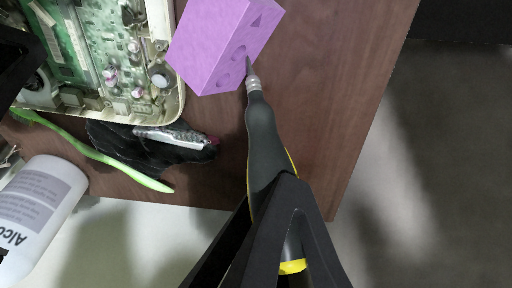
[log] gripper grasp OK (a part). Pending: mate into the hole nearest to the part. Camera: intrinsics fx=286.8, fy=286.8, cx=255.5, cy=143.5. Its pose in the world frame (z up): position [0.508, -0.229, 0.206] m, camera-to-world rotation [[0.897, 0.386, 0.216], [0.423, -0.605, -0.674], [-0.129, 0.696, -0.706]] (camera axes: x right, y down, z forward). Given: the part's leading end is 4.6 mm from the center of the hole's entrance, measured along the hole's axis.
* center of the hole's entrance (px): (238, 53)
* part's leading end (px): (247, 55)
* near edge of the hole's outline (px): (235, 49)
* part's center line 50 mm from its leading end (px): (264, 138)
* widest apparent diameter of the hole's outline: 20 px
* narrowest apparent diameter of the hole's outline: 9 px
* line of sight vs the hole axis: 62°
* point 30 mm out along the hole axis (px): (276, 90)
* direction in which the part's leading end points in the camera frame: [-0.17, -0.90, 0.39]
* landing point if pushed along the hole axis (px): (242, 50)
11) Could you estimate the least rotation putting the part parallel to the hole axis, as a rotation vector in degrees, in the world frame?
[-7, 30, 11]
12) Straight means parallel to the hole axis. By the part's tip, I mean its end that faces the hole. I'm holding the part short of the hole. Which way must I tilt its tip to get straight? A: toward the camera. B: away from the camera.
A
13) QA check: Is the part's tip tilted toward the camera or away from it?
The tip is tilted 19° away from the camera.
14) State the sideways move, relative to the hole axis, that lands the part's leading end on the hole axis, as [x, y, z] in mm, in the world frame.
[-0.9, -1.9, 1.3]
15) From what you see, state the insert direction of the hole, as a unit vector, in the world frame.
[-0.82, 0.00, -0.57]
